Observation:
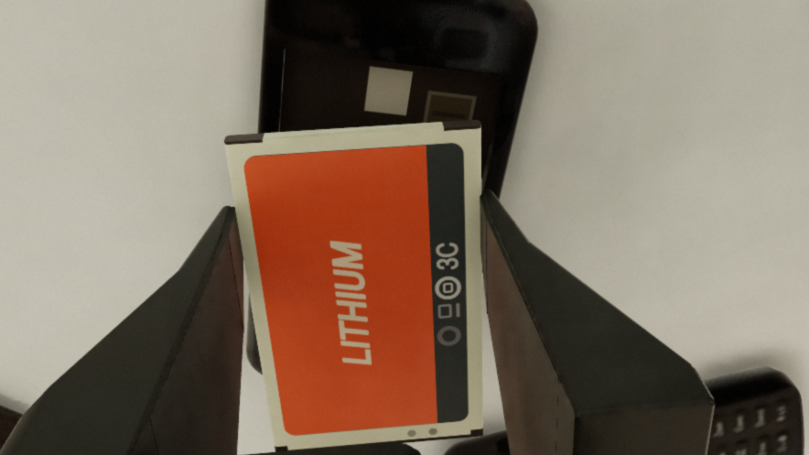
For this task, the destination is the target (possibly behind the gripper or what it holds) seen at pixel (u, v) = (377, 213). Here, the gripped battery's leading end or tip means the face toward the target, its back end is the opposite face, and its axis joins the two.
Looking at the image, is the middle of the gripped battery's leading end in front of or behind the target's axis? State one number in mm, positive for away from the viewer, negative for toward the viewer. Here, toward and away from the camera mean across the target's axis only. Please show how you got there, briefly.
Leading end at (368, 297), target at (377, 213)
Gap along the axis ≈ 34.4 mm
Pushed straight in, it lands at (366, 223)
Its miss has a component of 9.9 px away from the viewer
Scale that way ≈ 3.07 px/mm
Offset = 9.9 / 3.07 = 3.2 mm
Answer: 3.2
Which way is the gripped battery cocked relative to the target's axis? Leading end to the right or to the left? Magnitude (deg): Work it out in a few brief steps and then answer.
Leading end at (368, 297)
10 mm back along its center line: (368, 320)
If it were straight, that would be at (368, 323)
The difference has a component of 0.2 px to the right
At about 4.33 px/mm, that's 0.2 / 4.33 = 0.0 mm
Its back end leans asin(0.0 / 10) = 0° that way
Answer: 0°
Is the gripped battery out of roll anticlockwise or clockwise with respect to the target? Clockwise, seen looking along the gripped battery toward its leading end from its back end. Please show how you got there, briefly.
Across its leading end, its midline runs from (253, 305) to (480, 288)
Matched to the target, that would run from (253, 287) to (478, 306)
So it's rolled about 11° anticlockwise
Answer: Anticlockwise
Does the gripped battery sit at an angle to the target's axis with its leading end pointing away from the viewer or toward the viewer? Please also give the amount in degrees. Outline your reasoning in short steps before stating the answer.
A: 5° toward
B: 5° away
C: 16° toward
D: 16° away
Leading end at (368, 297)
10 mm back along its center line: (368, 320)
If it were straight, that would be at (368, 323)
The difference has a component of 2.7 px toward the viewer
At about 3.41 px/mm, that's 2.7 / 3.41 = 0.8 mm
Its back end leans asin(0.8 / 10) = 5° that way, so its leading end points away from the viewer
Answer: B
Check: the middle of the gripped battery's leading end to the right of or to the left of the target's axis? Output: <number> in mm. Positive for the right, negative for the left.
-2.9
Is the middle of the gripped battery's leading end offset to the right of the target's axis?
No
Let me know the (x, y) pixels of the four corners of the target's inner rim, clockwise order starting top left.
(282, 47), (510, 76), (450, 343), (263, 329)
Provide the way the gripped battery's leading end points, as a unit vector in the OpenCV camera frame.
[-0.09, -0.45, 0.89]
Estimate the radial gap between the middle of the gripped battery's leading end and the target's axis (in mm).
4.3
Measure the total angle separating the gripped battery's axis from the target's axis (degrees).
5
